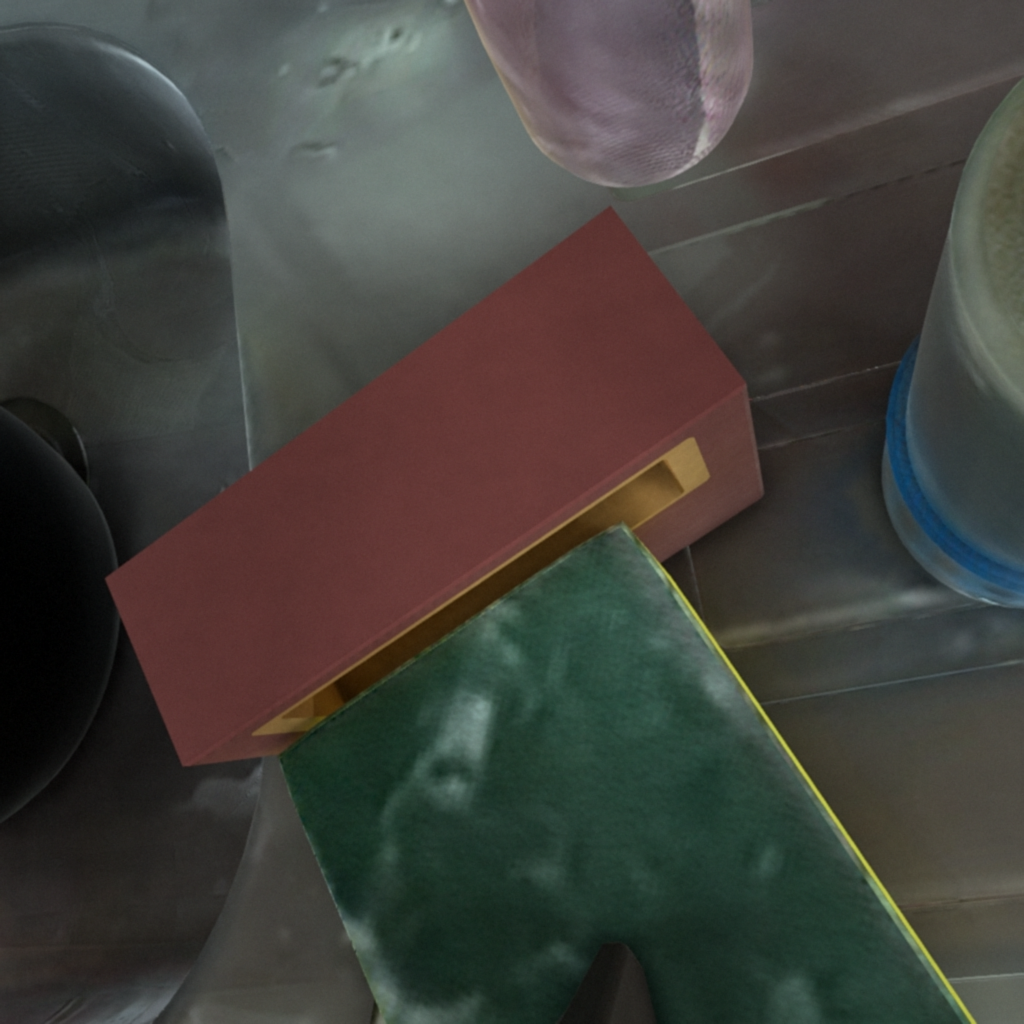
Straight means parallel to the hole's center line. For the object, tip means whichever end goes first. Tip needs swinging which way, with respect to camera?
Toward the camera.
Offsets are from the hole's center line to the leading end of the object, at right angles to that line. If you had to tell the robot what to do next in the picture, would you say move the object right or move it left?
I'd say move it right.
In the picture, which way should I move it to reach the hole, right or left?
right
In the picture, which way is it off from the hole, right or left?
left
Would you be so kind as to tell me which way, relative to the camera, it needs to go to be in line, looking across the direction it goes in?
Toward the camera
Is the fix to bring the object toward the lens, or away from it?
Toward the lens, 11.3 mm.
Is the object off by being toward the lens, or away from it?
Away from the lens, 11.3 mm.
